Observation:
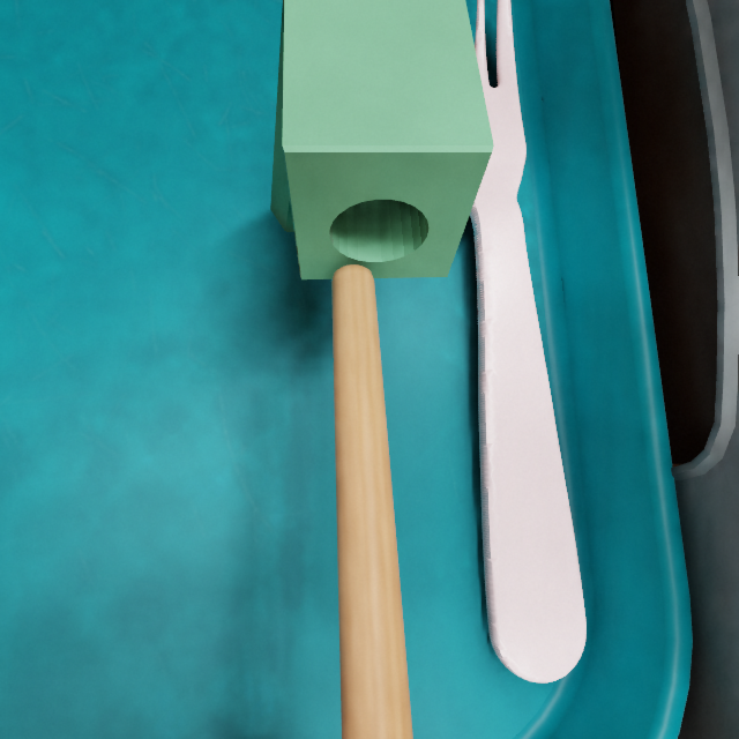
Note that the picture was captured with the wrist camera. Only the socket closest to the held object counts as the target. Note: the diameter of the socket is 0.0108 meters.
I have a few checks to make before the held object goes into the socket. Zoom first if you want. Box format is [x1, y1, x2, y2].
[200, 130, 580, 510]
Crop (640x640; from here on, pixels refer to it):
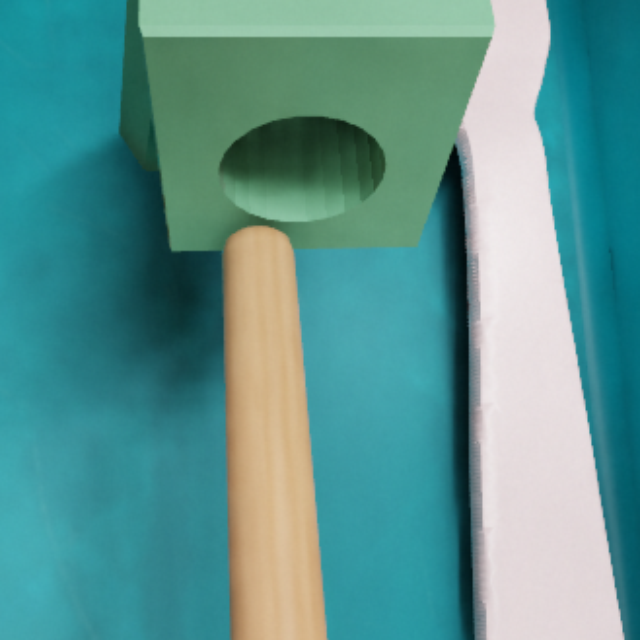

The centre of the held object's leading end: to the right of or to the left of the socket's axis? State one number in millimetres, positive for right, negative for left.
-3

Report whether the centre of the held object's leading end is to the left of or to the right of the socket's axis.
Left

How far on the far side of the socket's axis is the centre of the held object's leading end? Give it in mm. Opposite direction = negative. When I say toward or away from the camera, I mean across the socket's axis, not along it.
6

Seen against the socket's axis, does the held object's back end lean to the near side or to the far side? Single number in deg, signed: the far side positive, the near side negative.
1
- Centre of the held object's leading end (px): [257, 239]
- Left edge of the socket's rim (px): [218, 179]
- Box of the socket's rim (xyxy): [218, 116, 386, 221]
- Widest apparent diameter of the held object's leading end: 71 px
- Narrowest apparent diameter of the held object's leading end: 38 px
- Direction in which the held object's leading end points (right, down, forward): [-0.06, -0.93, 0.35]
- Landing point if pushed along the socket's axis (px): [256, 225]
